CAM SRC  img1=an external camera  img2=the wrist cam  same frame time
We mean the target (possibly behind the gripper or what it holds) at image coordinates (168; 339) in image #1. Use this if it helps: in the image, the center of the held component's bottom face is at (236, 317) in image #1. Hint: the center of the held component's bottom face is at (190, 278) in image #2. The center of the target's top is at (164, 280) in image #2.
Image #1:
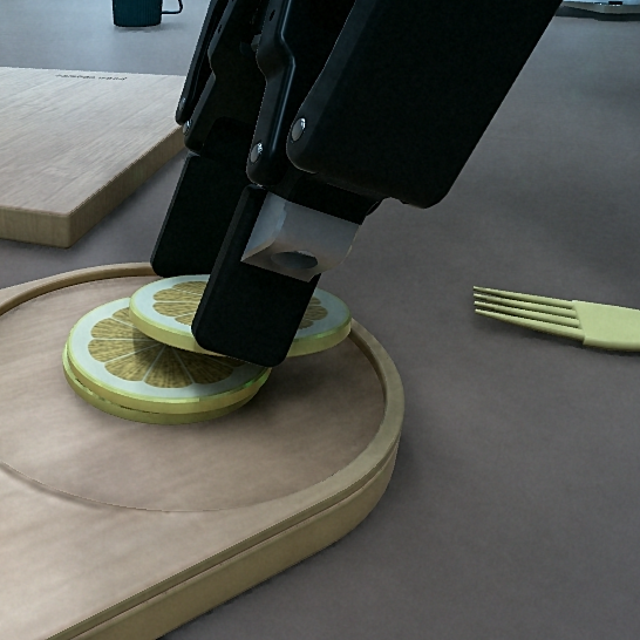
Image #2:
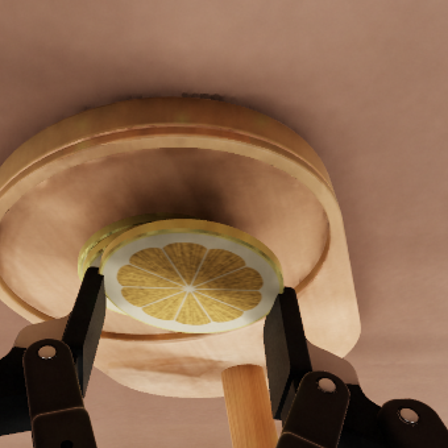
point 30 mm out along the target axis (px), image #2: (170, 358)
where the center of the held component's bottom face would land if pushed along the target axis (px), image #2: (187, 252)
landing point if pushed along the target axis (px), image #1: (234, 349)
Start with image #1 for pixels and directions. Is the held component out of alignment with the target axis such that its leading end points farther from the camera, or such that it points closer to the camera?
closer
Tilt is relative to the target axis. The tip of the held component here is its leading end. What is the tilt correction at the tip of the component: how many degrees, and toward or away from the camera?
10° away from the camera
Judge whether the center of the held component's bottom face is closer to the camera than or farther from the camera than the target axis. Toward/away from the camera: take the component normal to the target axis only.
closer
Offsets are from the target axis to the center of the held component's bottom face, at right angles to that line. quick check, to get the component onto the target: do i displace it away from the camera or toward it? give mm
away from the camera, 3 mm
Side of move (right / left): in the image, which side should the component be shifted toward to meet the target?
Left
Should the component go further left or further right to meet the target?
left
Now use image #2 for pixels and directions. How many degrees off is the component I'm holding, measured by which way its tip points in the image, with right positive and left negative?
10°
